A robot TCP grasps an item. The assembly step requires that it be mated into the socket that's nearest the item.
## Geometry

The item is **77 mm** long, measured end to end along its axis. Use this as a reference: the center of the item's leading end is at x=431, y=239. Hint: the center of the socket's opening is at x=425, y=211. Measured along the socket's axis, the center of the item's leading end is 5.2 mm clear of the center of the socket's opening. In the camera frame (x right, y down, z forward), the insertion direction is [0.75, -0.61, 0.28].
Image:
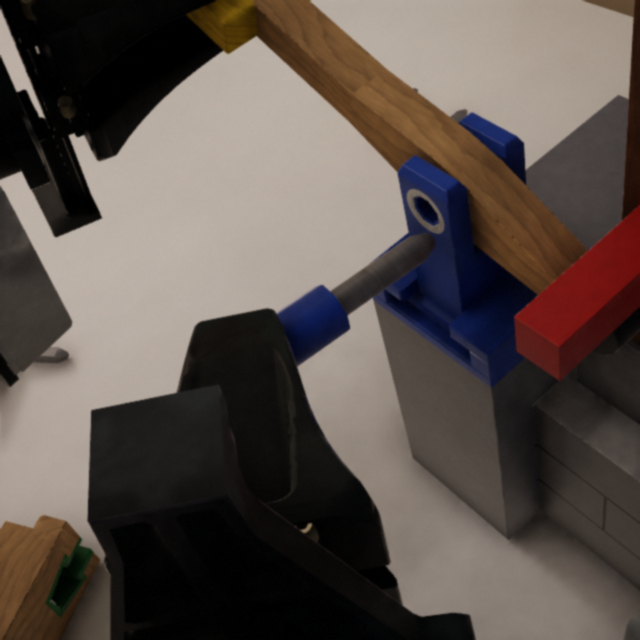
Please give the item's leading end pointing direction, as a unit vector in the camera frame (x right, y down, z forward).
[0.79, -0.55, 0.27]
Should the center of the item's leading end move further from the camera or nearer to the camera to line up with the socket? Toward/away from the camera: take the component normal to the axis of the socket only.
Further
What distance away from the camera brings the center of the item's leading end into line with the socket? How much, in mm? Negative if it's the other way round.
+2.7
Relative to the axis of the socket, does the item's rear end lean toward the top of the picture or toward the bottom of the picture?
Up
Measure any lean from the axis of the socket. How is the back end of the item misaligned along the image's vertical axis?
Tilted up
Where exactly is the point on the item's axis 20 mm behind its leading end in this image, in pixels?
x=374, y=278
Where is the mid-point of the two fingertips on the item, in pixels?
x=249, y=349
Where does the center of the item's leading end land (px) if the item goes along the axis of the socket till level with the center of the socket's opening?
x=444, y=228
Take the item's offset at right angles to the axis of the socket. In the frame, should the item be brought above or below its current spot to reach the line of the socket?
Above
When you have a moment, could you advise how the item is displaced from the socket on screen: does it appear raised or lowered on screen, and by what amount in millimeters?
Lowered, 7.0 mm
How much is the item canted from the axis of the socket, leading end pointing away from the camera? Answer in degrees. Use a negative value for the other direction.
0
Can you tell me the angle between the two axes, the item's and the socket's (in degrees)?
4°
